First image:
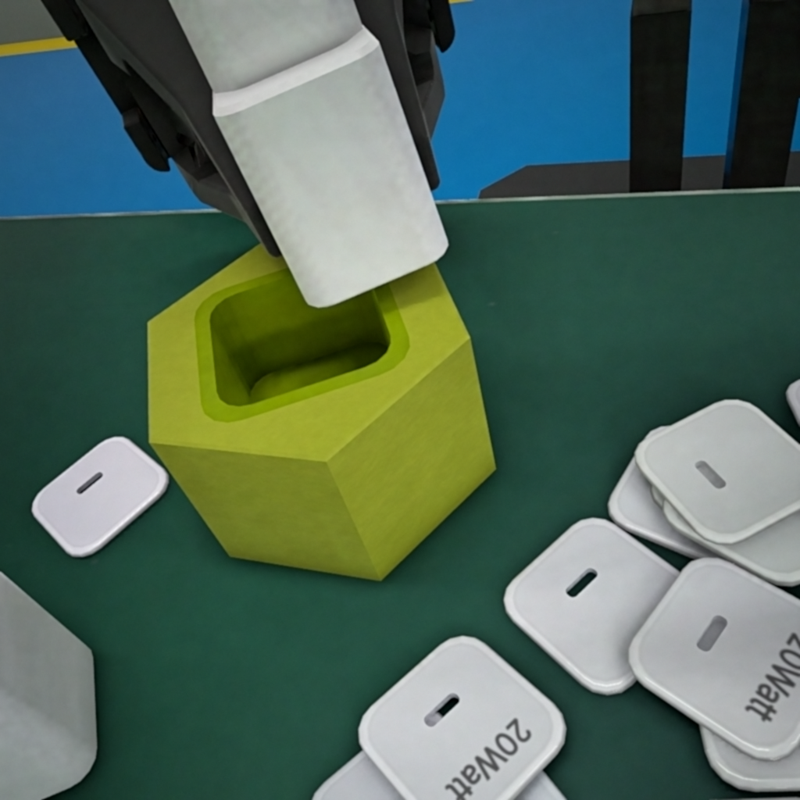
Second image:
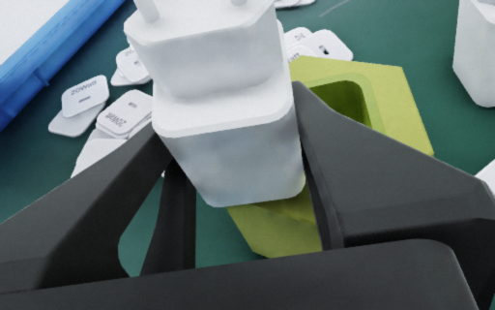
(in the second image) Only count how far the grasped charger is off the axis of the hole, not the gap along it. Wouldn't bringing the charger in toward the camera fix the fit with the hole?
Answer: No
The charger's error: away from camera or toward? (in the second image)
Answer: Toward the camera.
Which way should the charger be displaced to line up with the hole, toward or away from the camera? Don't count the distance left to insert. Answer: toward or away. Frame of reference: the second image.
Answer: away
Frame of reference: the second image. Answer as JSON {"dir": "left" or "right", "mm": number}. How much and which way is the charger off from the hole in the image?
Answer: {"dir": "left", "mm": 22.5}
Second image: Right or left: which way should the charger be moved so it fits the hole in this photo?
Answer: right
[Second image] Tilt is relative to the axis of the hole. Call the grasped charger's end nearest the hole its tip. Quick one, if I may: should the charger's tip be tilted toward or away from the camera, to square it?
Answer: Toward
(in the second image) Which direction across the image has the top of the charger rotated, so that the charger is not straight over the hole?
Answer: Right
